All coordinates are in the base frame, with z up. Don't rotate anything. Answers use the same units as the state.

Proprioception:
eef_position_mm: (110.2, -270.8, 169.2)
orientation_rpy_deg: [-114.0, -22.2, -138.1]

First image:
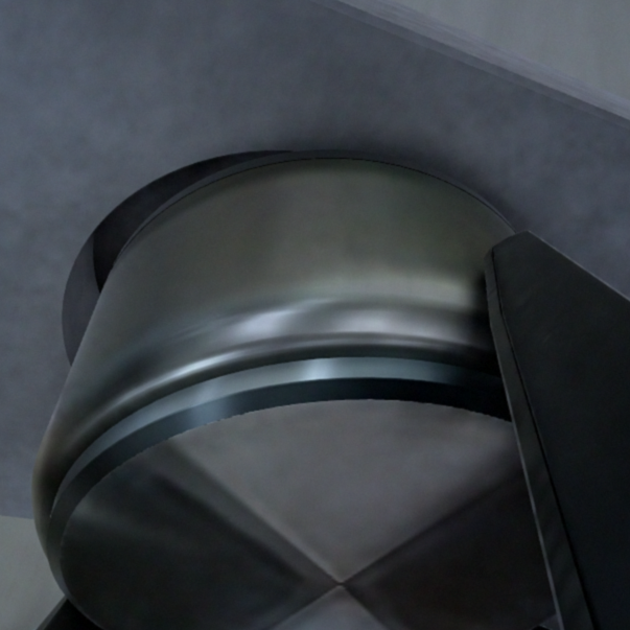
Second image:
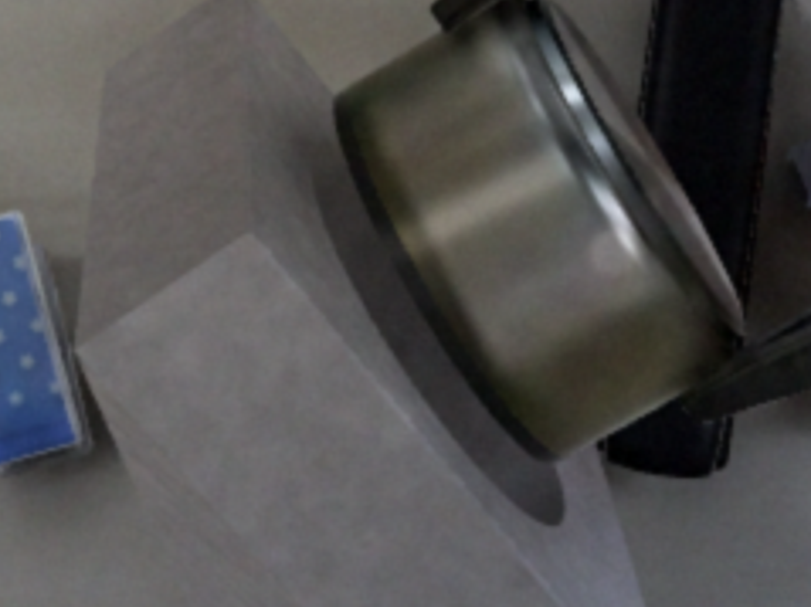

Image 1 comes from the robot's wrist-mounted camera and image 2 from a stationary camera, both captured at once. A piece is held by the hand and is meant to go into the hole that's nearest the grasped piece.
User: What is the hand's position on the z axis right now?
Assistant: 169.2
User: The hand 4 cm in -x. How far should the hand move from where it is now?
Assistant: (-40.0, 0.0, 0.0)
